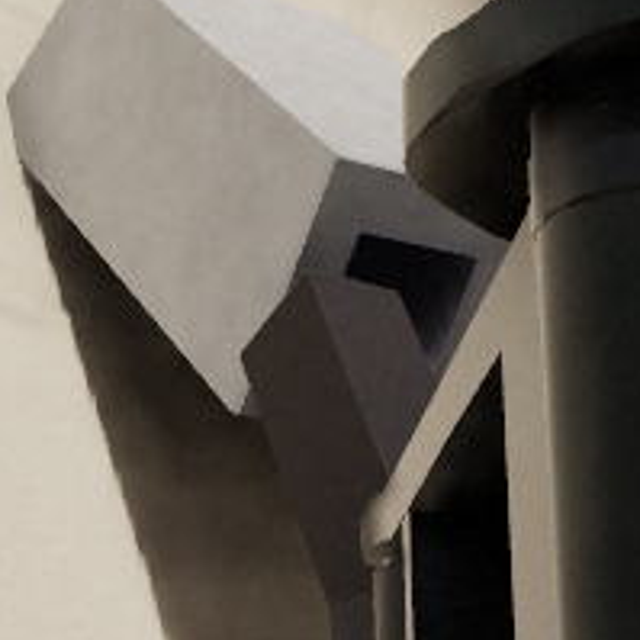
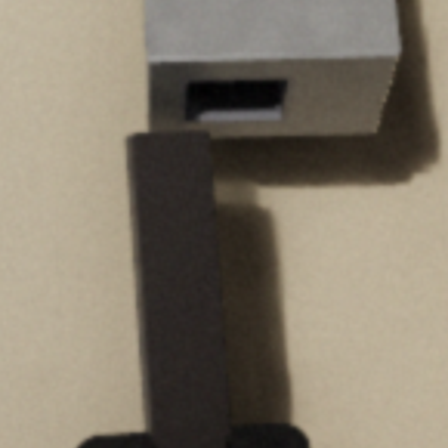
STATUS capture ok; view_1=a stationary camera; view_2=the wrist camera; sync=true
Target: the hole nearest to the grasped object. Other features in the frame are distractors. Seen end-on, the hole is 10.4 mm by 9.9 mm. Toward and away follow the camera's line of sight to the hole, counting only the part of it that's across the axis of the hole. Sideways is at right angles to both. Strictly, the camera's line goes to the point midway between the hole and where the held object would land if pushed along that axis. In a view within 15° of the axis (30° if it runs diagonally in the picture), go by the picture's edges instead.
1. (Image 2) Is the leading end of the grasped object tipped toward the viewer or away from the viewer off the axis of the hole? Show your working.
If it were straight, the grasped object would be seen about 68° from end-on
It's seen about 89° from end-on
Its back end leans 89 - 68 = 21° away from the viewer, so its leading end points toward the viewer
Answer: Toward
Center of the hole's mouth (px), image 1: (395, 310)
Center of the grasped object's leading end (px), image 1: (318, 321)
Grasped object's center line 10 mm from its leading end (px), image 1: (358, 427)
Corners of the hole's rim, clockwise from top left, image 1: (360, 231), (478, 258), (428, 384), (308, 364)
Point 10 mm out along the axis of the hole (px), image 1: (455, 368)
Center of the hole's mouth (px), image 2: (235, 101)
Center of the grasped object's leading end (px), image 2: (166, 131)
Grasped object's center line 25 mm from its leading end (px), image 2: (180, 388)
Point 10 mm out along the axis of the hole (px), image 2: (240, 196)
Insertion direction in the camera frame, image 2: [-0.01, -0.88, 0.48]
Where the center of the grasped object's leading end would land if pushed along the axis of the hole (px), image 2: (165, 106)
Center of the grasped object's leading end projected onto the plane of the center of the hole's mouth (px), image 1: (303, 305)
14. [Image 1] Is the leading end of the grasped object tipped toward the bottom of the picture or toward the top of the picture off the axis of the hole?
Up
